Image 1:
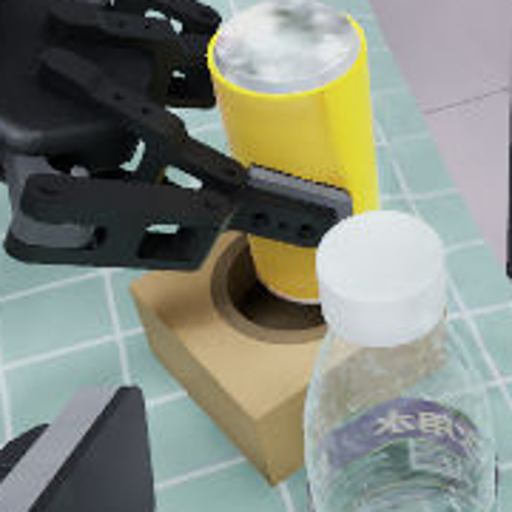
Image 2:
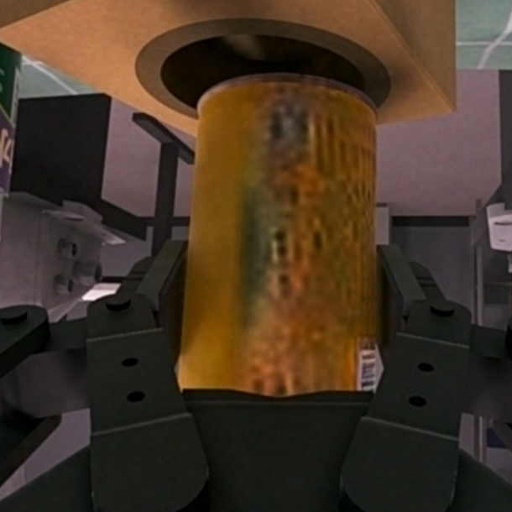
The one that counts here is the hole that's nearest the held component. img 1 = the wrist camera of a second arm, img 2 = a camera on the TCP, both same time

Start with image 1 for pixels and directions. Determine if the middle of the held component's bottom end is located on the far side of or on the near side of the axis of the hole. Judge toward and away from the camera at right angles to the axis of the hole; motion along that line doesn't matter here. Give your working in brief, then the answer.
Image 1: leading end at (319, 255), hole at (297, 276)
Image 2: leading end at (288, 113), hole at (264, 88)
Let g be the gap along the axis, d the offset away from image 1's camera, and s the offset to the right in image 1
s ≈ 9.5 mm
In image 1 it looks 6.4 mm out along the axis: 0.67 g + 0.74 d - 0.01 s = 6.4
In image 2 it looks 6.3 mm out along the axis: 0.91 g - 0.04 d + 0.42 s = 6.3
Solving: g = 2.8 mm, d = 6.2 mm
Answer: far side
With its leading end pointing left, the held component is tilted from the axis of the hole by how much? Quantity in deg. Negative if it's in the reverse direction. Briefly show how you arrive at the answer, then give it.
Leading end at (319, 255)
50 mm back along its center line: (304, 158)
If it were straight, that would be at (304, 159)
The difference has a component of 0.4 px right
At about 2.87 px/mm, that's 0.4 / 2.87 = 0.1 mm
Its tail end leans asin(0.1 / 50) = 0° that way
Answer: 0
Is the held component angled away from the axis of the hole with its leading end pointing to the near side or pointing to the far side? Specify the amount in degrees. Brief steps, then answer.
Leading end at (319, 255)
50 mm back along its center line: (304, 158)
If it were straight, that would be at (304, 159)
The difference has a component of 0.6 px to the far side
At about 1.91 px/mm, that's 0.6 / 1.91 = 0.3 mm
Its tail end leans asin(0.3 / 50) = 0° that way
Answer: 0°
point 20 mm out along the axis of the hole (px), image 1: (291, 240)
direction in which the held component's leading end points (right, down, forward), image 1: [0.00, 0.68, 0.73]
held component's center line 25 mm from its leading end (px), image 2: (284, 199)
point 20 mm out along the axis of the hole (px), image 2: (260, 160)
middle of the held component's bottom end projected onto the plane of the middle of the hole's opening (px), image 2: (288, 103)
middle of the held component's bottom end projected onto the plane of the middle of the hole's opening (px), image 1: (320, 260)
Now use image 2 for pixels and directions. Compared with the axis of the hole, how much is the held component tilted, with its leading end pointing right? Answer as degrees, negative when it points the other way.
0
